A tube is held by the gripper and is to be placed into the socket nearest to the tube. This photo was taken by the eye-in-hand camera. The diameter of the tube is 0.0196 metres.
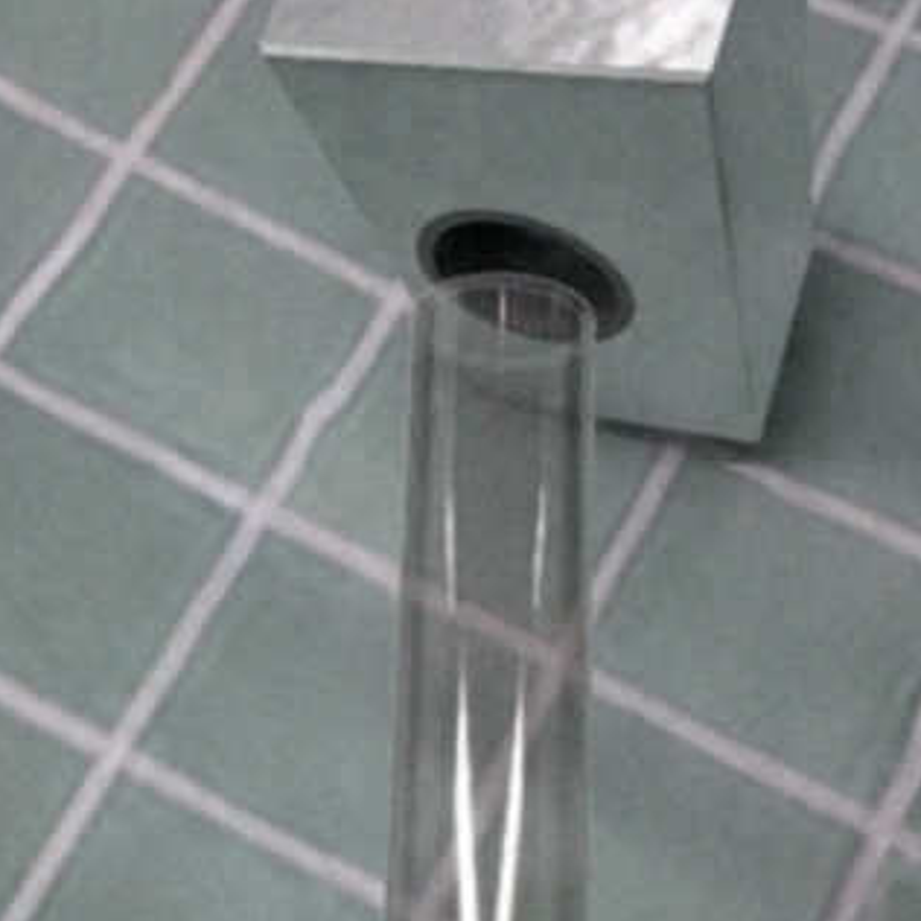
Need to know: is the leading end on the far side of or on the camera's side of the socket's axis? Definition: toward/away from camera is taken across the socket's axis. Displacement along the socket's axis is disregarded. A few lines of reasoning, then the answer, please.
Leading end at (502, 319), socket at (524, 282)
Gap along the axis ≈ 11.8 mm
Pushed straight in, it lands at (535, 222)
Its miss has a component of 59.6 px towards the camera
Scale that way ≈ 4.64 px/mm
Offset = 59.6 / 4.64 = 12.8 mm
Answer: camera's side
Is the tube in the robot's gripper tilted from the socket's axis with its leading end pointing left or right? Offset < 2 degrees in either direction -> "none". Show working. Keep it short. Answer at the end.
Leading end at (502, 319)
50 mm back along its center line: (490, 803)
If it were straight, that would be at (346, 780)
The difference has a component of 142.2 px right
At about 10.57 px/mm, that's 142.2 / 10.57 = 13.5 mm
Its back end leans asin(13.5 / 50) = 16° that way, so its leading end points left
Answer: left
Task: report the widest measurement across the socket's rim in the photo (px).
195 px
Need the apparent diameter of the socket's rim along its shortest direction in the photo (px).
97 px
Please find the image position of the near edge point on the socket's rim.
(541, 232)
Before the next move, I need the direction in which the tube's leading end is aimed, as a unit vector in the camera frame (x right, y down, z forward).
[0.02, -0.97, 0.22]
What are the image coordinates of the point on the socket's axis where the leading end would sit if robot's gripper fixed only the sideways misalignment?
(495, 371)
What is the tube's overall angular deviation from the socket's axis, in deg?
16 degrees
